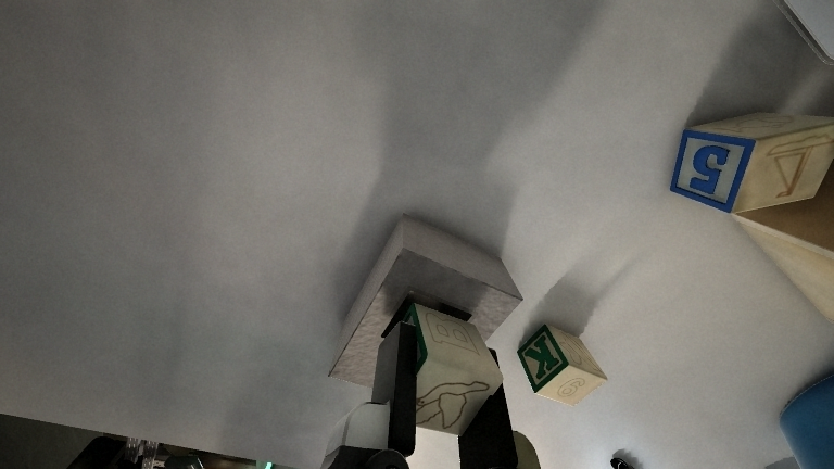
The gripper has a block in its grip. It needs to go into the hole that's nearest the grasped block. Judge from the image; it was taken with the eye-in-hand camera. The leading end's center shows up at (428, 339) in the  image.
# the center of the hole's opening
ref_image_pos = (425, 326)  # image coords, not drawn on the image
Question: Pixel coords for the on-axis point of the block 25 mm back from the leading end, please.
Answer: (442, 388)
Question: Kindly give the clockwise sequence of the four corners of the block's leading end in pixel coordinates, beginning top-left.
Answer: (413, 300), (474, 322), (441, 372), (381, 355)
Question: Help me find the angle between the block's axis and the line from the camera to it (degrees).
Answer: 43°
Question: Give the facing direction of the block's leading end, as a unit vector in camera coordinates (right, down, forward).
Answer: [-0.16, -0.34, 0.93]
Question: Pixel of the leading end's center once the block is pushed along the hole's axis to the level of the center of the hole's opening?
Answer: (427, 326)
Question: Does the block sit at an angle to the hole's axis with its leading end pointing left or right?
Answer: left
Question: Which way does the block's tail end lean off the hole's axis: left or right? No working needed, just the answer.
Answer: right
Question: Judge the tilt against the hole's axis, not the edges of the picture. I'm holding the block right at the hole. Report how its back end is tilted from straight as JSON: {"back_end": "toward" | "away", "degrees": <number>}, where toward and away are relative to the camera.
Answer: {"back_end": "toward", "degrees": 7}
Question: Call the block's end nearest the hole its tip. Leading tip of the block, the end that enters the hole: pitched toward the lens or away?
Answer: Away
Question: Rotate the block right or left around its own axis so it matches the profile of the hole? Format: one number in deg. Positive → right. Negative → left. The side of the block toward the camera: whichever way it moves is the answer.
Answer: -1
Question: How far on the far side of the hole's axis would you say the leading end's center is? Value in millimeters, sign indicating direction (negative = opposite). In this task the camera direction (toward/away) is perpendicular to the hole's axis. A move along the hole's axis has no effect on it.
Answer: +0.1
